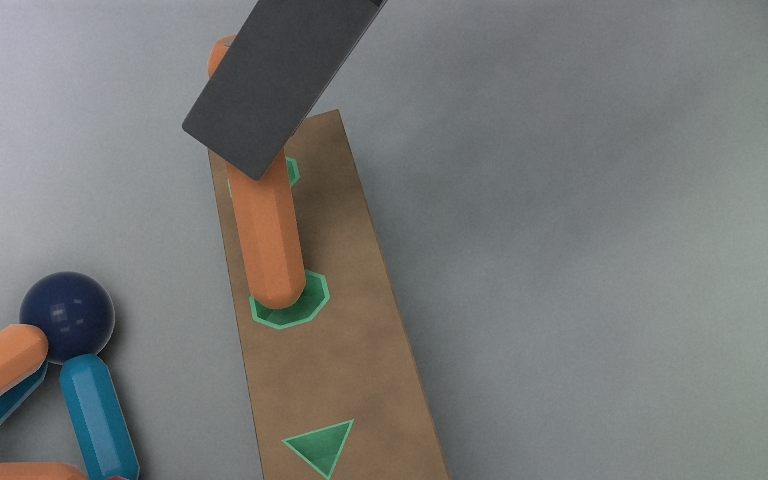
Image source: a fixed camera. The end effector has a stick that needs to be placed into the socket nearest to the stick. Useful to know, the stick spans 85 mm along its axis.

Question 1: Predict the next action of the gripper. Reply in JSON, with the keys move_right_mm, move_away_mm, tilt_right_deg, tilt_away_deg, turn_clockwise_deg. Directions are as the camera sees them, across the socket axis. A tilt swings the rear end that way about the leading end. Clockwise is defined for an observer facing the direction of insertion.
{"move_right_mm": 2.8, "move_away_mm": 1.3, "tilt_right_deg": -8, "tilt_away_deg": -12, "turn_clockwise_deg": 0}
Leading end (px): (280, 299)
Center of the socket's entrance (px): (289, 297)
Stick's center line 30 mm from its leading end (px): (265, 214)
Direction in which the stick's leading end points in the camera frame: [0.11, 0.86, 0.50]
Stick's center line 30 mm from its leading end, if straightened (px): (254, 229)
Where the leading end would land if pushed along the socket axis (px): (281, 303)
